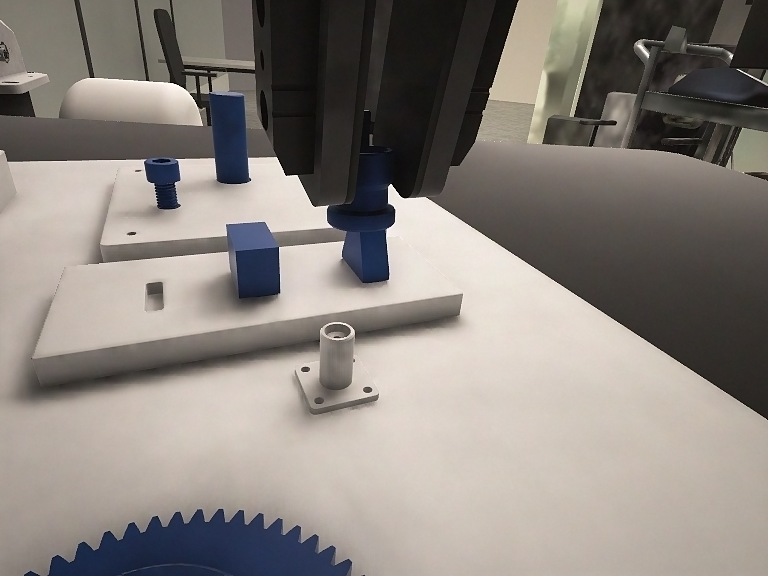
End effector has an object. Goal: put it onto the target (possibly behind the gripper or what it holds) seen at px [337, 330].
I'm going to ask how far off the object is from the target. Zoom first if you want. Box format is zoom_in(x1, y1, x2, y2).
zoom_in(160, 80, 510, 430)
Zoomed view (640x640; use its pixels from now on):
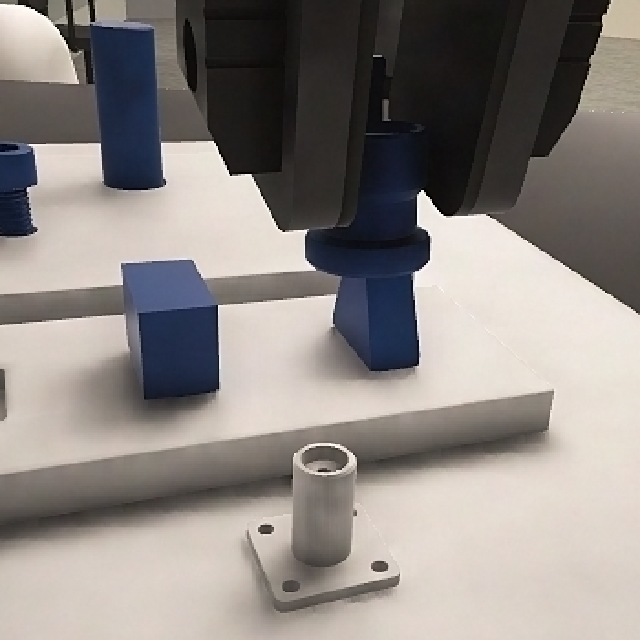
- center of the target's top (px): (324, 458)
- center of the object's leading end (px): (368, 260)
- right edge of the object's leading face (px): (429, 261)
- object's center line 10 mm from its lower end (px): (368, 174)
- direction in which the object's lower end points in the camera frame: [-0.02, 0.91, 0.41]
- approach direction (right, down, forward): [-0.08, 0.88, 0.47]
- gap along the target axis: 26.9 mm
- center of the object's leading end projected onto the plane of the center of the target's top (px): (357, 453)
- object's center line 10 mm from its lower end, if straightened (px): (372, 176)

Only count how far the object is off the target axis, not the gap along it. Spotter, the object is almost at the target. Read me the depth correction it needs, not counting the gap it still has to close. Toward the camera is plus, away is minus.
+1.4 mm

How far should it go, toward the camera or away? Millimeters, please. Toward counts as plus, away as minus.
+1.4 mm

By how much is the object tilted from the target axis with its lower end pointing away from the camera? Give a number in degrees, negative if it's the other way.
-4

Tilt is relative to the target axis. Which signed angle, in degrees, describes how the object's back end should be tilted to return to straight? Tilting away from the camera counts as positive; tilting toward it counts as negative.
-4°

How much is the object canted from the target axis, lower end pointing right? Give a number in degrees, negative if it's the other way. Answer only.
3

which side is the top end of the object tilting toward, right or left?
left
